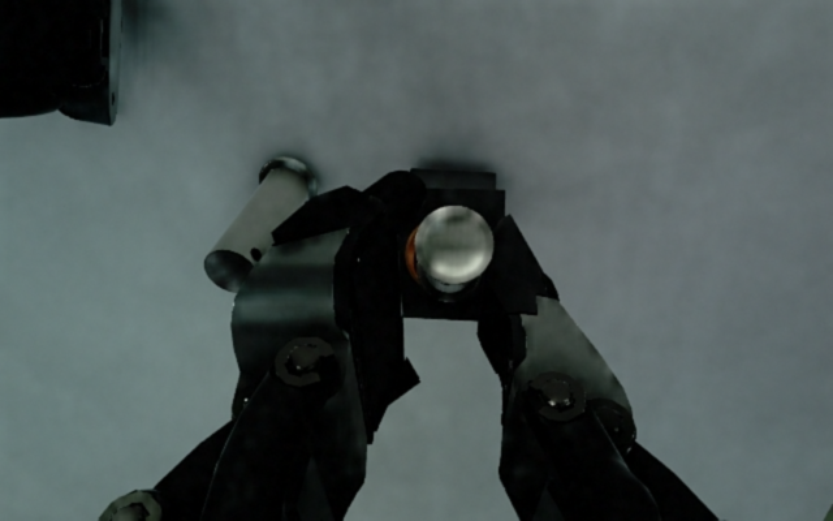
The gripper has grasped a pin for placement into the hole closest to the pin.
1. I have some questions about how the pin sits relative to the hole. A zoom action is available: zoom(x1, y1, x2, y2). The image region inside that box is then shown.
zoom(350, 170, 540, 360)
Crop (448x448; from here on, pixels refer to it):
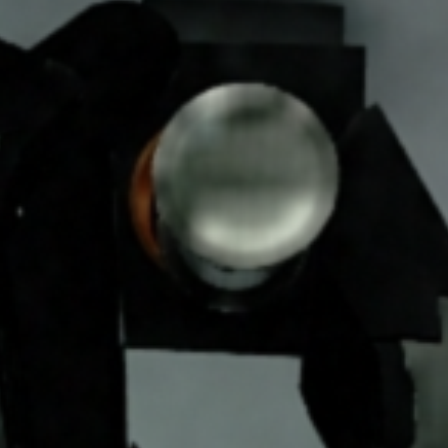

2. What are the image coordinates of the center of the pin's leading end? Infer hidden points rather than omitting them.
[233, 234]

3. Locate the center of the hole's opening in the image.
[220, 198]

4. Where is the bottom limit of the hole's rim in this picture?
[221, 283]

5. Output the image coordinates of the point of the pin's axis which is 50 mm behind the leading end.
[241, 193]

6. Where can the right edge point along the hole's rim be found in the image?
[305, 197]

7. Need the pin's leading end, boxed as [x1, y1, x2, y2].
[157, 157, 310, 311]

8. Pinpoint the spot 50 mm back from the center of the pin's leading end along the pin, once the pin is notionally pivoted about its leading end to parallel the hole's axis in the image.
[231, 191]

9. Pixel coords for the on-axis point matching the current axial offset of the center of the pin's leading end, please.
[220, 195]

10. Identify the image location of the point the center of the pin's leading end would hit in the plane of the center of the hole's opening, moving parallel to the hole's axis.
[234, 236]

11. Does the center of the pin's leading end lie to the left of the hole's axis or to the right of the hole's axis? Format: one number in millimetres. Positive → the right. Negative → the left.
1.7

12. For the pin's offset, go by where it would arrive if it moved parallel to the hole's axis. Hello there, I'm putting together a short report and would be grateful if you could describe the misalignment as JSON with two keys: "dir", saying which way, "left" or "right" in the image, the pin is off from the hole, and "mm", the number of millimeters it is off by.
{"dir": "right", "mm": 1.7}

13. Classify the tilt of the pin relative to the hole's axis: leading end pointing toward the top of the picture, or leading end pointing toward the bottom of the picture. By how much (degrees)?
0°

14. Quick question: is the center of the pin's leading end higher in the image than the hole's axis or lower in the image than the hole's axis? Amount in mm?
lower, 4.8 mm
